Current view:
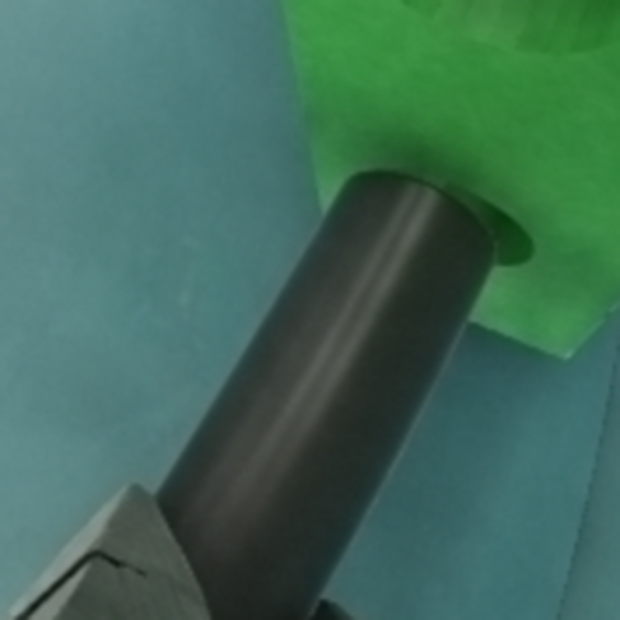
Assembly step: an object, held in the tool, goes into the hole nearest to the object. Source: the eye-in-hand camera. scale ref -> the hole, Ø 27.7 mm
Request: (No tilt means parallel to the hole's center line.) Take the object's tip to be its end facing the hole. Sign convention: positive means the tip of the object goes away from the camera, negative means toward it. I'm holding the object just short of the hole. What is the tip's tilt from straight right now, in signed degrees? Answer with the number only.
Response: 7
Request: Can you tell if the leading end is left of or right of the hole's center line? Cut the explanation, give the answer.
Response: left
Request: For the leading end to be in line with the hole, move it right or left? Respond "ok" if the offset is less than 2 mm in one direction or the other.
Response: right
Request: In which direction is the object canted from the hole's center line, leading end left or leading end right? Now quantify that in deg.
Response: right, 3 degrees
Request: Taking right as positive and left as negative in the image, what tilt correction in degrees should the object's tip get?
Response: -3°
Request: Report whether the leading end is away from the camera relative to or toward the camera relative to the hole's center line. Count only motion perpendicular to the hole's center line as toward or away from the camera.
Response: toward
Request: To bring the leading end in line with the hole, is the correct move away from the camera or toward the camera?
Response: away
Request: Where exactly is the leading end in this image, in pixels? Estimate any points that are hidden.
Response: (419, 221)
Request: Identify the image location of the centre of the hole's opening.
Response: (443, 219)
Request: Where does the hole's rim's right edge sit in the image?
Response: (532, 258)
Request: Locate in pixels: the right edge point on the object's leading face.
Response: (497, 260)
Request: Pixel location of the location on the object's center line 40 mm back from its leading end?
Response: (263, 503)
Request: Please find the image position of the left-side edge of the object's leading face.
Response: (343, 183)
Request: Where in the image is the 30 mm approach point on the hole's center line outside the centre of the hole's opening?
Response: (355, 413)
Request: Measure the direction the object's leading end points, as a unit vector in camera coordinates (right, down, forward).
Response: [0.50, -0.76, 0.42]
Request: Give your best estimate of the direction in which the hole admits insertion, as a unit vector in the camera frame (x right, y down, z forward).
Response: [0.45, -0.84, 0.32]
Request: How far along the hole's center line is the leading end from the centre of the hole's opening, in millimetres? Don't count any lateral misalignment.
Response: 6.1 mm
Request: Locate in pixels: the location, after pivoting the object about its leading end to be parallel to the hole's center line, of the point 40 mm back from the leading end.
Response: (281, 513)
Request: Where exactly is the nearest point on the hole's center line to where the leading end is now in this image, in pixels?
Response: (427, 257)
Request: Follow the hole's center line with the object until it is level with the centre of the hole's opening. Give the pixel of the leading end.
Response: (437, 180)
